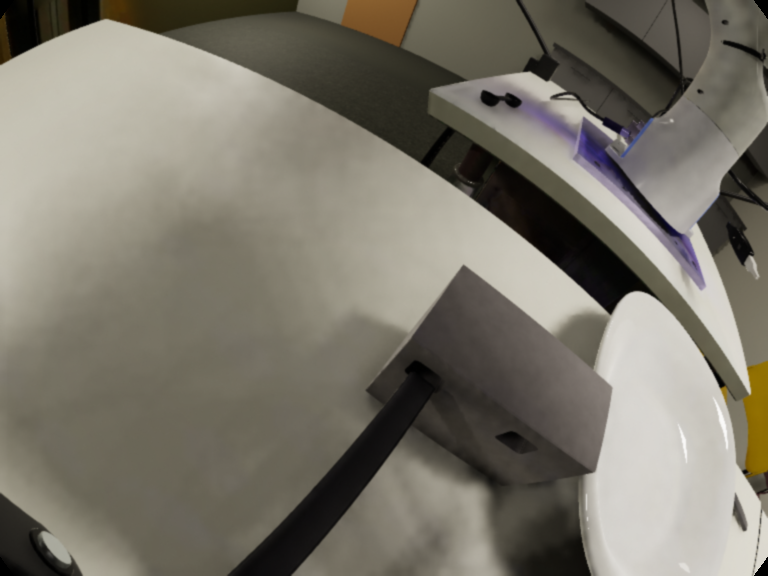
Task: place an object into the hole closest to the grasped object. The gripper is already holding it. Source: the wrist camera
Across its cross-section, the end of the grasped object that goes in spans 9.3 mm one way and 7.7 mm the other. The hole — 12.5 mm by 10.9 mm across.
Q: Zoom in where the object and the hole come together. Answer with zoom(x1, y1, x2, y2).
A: zoom(320, 310, 480, 470)
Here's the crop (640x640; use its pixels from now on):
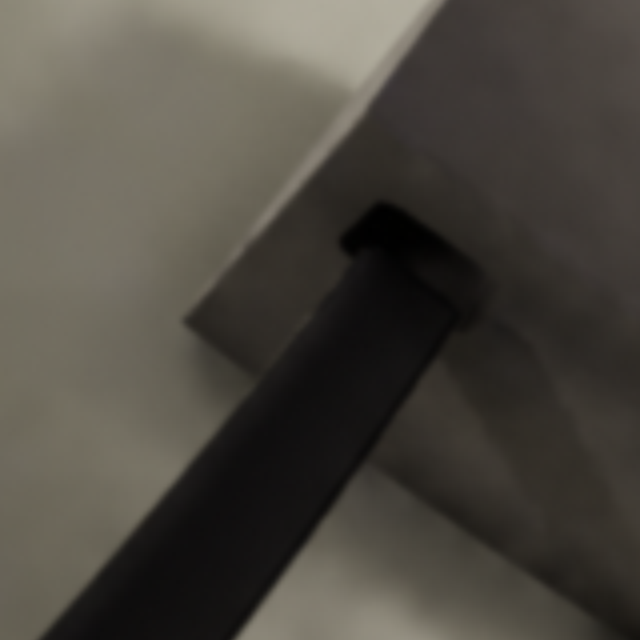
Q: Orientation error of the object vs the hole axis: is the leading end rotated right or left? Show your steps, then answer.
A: Leading end at x=405, y=290
20 mm back along its center line: x=243, y=505
If it were straight, that would be at x=254, y=511
The difference has a component of 12.7 px left
At about 15.13 px/mm, that's 12.7 / 15.13 = 0.8 mm
Its back end leans asin(0.8 / 20) = 2° that way, so its leading end points right
Answer: Right
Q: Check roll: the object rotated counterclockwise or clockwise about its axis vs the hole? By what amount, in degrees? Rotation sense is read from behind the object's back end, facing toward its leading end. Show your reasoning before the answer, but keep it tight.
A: Across its leading end, its midline runs from x=357, y=255 to x=453, y=325
Matched to the hole, that would run from x=359, y=253 to x=451, y=327
So it's rolled about 6° counterclockwise
Answer: 6° counterclockwise
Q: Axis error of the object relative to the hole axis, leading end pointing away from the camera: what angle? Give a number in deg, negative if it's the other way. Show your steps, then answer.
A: If it were straight, the object would be seen about 62° from end-on
It's seen about 64° from end-on
Its back end leans 64 - 62 = 2° away from the camera, so its leading end points towards the camera
Answer: -2
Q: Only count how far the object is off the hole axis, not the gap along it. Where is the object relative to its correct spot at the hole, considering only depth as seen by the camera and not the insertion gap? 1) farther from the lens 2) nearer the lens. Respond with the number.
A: 2
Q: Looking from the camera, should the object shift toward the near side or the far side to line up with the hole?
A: Far side
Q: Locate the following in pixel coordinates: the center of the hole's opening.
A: x=423, y=270
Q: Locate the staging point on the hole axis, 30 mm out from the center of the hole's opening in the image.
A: x=197, y=597
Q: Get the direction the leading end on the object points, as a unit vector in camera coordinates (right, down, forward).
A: [0.58, -0.58, 0.57]
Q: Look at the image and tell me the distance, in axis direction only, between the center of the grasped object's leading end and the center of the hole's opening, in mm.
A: 3.3
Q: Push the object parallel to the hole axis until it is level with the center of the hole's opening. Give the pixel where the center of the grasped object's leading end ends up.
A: x=427, y=257
